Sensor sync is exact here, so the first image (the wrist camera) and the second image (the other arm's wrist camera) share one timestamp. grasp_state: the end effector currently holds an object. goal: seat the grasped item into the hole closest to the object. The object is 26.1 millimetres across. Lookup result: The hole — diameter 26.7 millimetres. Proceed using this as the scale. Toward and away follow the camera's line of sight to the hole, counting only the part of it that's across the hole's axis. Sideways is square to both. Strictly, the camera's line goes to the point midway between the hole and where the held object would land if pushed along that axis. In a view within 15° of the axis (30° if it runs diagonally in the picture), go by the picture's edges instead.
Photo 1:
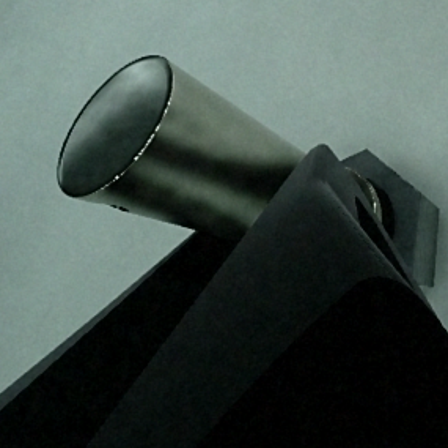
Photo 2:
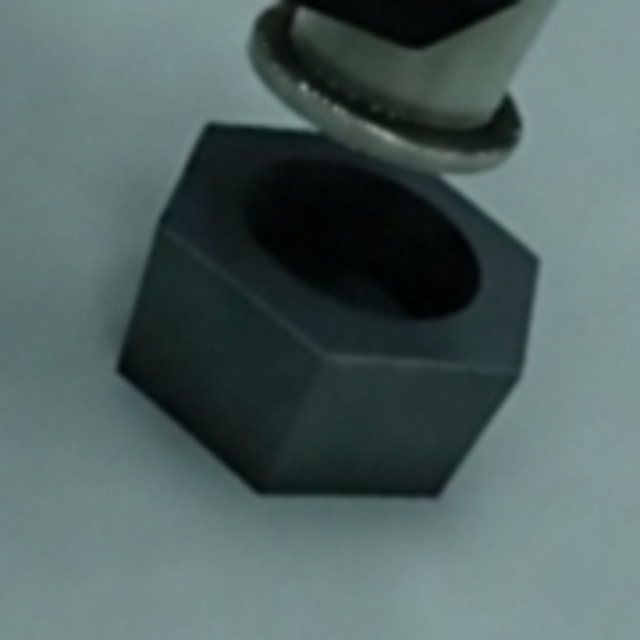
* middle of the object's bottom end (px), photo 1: [334, 220]
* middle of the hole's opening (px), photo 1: [352, 221]
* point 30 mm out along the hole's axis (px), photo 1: [303, 200]
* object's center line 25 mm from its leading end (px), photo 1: [279, 195]
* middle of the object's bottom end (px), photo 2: [381, 92]
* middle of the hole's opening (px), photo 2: [362, 234]
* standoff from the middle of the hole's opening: 21 mm
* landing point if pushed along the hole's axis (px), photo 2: [320, 232]
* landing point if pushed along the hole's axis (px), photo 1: [364, 232]
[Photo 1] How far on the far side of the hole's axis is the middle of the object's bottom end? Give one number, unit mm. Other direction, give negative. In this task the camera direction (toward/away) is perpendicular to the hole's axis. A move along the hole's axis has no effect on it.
-5
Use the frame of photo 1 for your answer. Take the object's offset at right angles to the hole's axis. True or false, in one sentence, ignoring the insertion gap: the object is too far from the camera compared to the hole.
False, it is not too far from the camera.
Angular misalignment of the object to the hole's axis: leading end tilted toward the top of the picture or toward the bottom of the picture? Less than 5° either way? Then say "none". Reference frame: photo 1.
none
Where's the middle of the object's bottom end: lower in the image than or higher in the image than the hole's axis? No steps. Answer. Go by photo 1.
lower
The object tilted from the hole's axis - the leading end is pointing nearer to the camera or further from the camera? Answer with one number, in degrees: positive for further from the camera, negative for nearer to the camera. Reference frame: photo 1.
-1
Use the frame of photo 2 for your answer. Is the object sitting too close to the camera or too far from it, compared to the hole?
Too close
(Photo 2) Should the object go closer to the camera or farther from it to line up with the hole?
Farther
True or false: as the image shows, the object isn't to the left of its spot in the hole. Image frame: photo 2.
False
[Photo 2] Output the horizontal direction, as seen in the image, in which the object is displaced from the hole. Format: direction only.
left
